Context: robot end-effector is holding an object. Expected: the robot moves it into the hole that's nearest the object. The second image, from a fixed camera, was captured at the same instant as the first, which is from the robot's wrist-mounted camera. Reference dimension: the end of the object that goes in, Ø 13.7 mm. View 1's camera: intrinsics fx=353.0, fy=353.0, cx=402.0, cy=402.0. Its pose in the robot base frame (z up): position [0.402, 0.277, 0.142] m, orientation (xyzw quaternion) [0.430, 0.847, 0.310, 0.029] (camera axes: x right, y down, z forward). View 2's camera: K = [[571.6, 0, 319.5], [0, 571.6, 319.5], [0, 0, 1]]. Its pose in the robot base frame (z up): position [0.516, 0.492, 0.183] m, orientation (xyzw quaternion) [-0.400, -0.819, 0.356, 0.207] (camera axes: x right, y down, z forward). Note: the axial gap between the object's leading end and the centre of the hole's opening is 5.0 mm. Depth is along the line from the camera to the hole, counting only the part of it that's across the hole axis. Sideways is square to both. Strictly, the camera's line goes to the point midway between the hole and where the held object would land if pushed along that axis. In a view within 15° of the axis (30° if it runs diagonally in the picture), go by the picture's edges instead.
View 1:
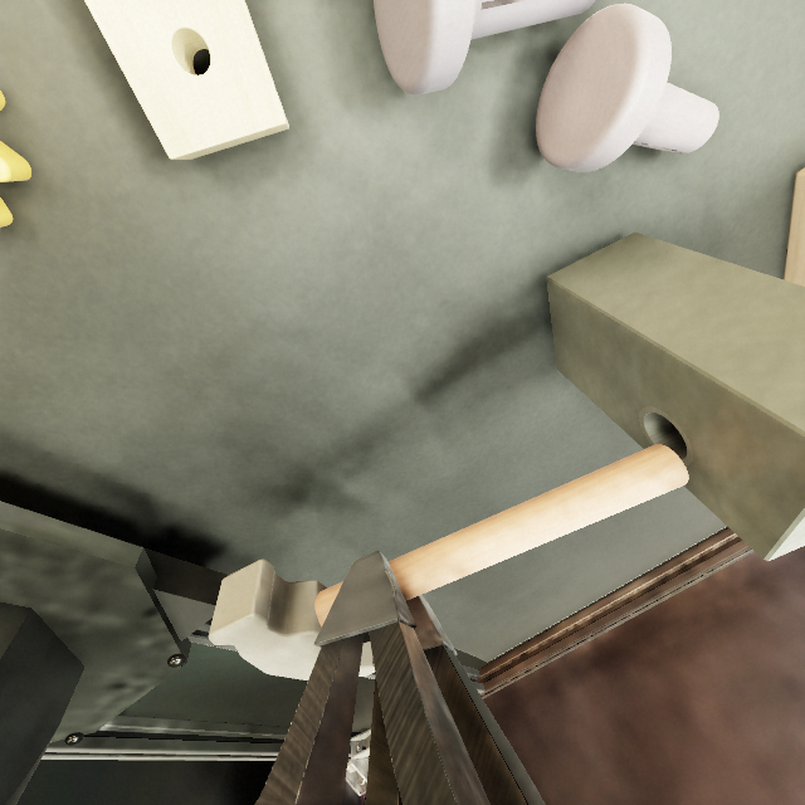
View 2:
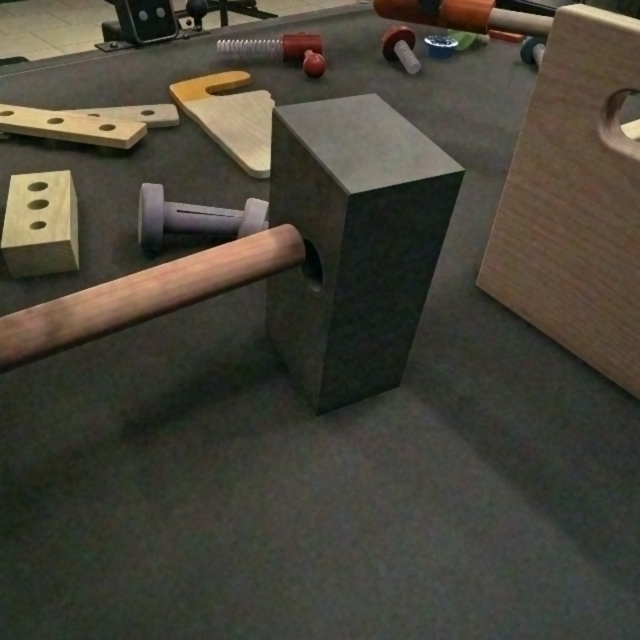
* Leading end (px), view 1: (674, 462)
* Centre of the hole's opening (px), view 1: (664, 435)
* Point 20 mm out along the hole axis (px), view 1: (607, 462)
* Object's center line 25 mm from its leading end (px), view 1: (596, 495)
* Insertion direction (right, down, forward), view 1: [0.89, -0.44, -0.06]
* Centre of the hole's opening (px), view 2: (310, 265)
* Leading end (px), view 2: (297, 243)
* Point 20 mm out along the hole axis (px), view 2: (253, 280)
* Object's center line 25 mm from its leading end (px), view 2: (223, 269)
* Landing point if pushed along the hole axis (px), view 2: (311, 240)
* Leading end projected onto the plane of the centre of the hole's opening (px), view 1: (689, 455)
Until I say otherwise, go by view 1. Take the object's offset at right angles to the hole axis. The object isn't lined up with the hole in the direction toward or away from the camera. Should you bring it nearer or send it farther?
Farther
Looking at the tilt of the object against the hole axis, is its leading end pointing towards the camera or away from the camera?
Towards
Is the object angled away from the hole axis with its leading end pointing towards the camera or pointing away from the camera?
Towards
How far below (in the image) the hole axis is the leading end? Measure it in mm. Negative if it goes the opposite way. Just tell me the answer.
8
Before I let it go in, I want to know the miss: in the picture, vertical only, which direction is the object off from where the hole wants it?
Down
